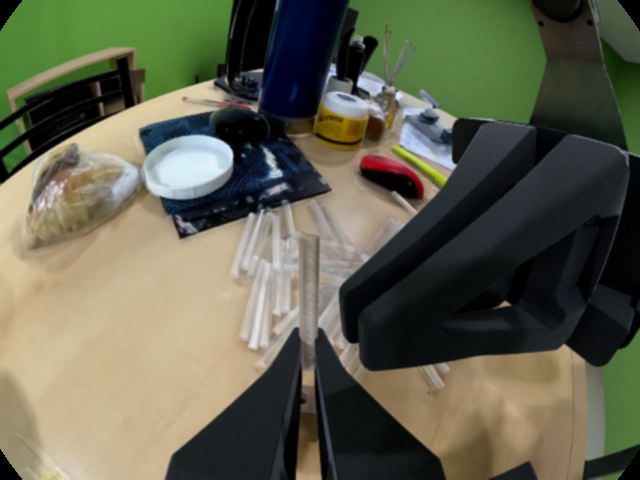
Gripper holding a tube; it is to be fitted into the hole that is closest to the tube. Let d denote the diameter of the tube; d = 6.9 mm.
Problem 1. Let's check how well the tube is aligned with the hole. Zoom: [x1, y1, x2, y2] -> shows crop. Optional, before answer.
[230, 270, 400, 440]
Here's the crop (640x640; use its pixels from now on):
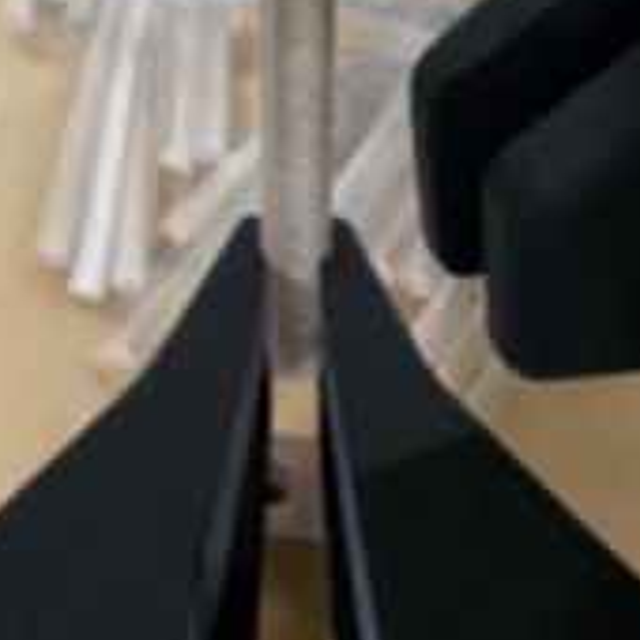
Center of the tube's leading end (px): (296, 362)
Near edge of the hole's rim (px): (261, 506)
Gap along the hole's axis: 28.3 mm
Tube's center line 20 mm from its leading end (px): (296, 209)
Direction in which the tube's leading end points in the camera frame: [-0.02, 0.97, 0.24]
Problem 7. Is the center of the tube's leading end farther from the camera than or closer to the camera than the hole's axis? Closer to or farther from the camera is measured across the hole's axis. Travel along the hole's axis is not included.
Closer
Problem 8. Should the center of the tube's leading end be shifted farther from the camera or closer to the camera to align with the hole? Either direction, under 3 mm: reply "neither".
neither
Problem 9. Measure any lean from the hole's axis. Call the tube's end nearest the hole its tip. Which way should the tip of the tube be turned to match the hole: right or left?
Left
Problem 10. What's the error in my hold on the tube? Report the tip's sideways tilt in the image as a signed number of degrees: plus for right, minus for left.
3.4°
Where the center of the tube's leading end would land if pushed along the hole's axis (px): (284, 496)
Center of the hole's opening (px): (263, 482)
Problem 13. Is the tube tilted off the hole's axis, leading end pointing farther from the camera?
No
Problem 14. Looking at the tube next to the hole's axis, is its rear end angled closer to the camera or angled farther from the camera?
Farther
